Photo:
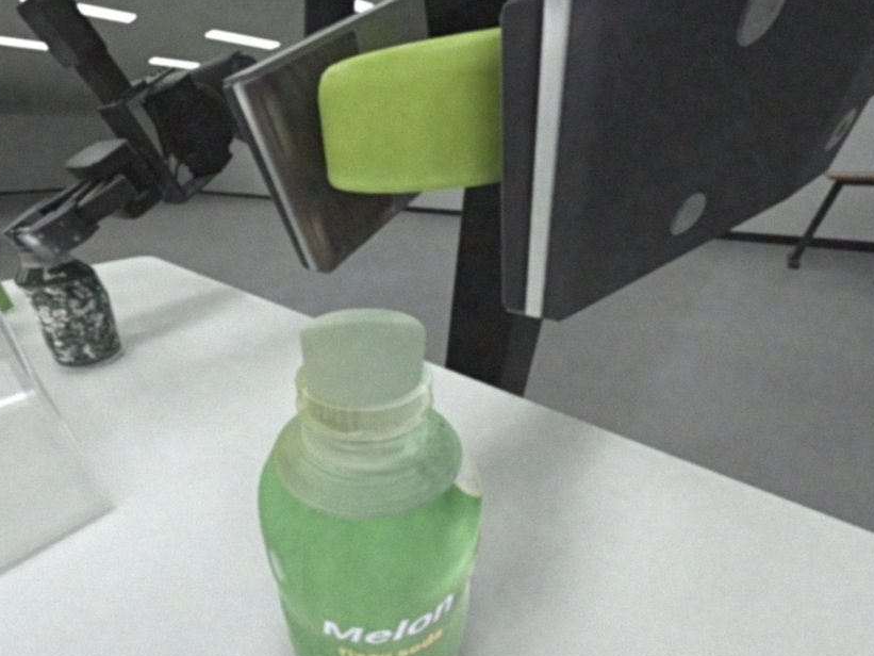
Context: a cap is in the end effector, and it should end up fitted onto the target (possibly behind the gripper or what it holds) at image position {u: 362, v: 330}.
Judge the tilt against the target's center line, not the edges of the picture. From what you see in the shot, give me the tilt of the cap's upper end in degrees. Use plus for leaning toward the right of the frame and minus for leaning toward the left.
-5°
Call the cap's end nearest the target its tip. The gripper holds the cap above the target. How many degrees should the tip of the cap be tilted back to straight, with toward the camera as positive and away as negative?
+6°
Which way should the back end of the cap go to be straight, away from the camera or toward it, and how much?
Away from the camera, 6 degrees.
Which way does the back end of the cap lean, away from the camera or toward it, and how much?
Toward the camera, 6 degrees.
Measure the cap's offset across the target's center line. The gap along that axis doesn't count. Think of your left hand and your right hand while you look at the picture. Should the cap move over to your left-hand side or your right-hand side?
It should move over to the left-hand side.
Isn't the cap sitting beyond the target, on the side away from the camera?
No
